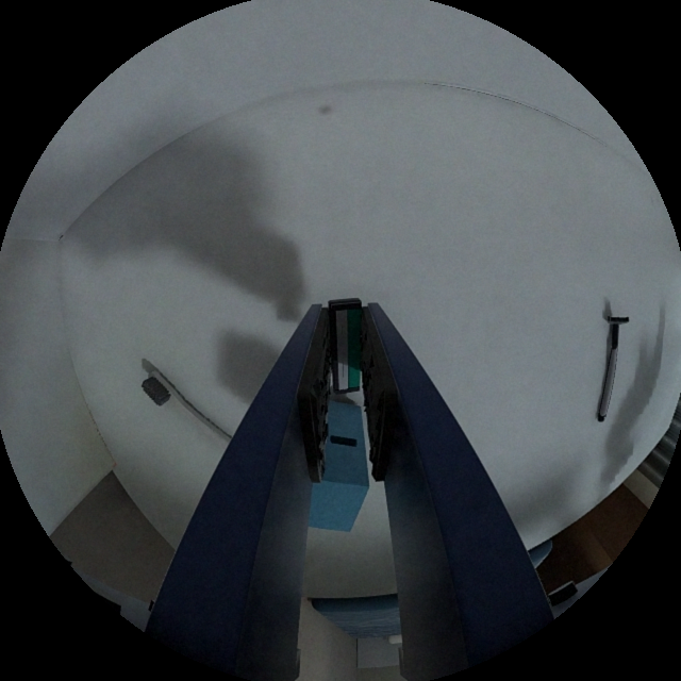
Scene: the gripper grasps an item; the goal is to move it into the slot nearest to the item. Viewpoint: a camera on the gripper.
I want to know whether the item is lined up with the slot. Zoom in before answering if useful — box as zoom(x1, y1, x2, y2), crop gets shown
zoom(260, 290, 460, 490)
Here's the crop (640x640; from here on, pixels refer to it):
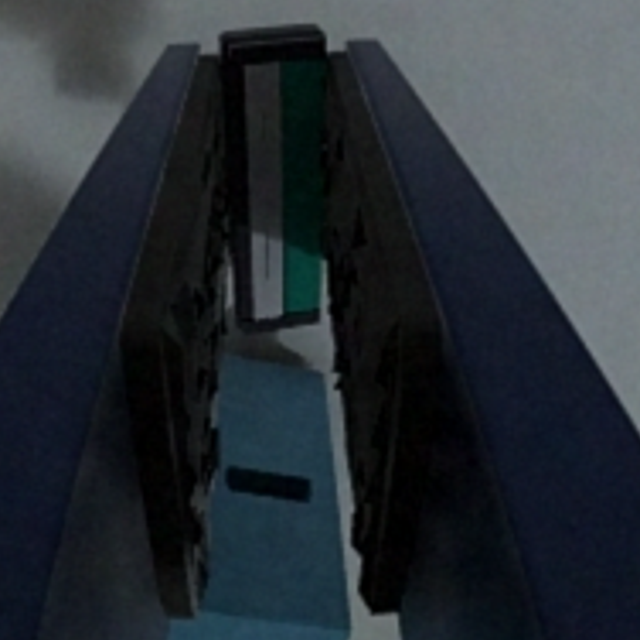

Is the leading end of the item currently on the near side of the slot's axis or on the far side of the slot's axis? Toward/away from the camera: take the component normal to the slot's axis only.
Far side

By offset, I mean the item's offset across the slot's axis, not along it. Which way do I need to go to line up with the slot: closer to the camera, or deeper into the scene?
Closer to the camera.

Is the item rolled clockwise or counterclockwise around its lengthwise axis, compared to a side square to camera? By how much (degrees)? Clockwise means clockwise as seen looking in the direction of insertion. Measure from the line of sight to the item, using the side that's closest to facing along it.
Counterclockwise, 12°

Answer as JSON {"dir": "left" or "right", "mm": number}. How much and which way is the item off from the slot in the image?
{"dir": "left", "mm": 3.8}

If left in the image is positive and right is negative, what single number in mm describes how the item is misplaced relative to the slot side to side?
+3.8 mm

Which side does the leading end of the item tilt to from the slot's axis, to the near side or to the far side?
Far side

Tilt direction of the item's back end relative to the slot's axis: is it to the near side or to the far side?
Near side

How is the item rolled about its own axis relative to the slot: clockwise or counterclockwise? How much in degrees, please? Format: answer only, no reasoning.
Counterclockwise, 14°

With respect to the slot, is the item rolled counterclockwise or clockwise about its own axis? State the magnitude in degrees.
Counterclockwise, 14°

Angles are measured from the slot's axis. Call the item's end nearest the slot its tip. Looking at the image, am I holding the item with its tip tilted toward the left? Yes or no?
No

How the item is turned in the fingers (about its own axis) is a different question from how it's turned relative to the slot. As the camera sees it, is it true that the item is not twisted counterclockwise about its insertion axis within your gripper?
No

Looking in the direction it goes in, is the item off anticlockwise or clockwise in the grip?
anticlockwise

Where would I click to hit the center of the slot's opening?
(268, 484)

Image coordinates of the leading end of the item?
(277, 320)

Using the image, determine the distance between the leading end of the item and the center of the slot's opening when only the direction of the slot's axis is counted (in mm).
24.4 mm

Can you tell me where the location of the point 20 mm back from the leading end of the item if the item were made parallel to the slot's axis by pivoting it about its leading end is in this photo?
(310, 170)

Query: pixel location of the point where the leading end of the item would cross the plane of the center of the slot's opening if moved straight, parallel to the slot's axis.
(243, 472)
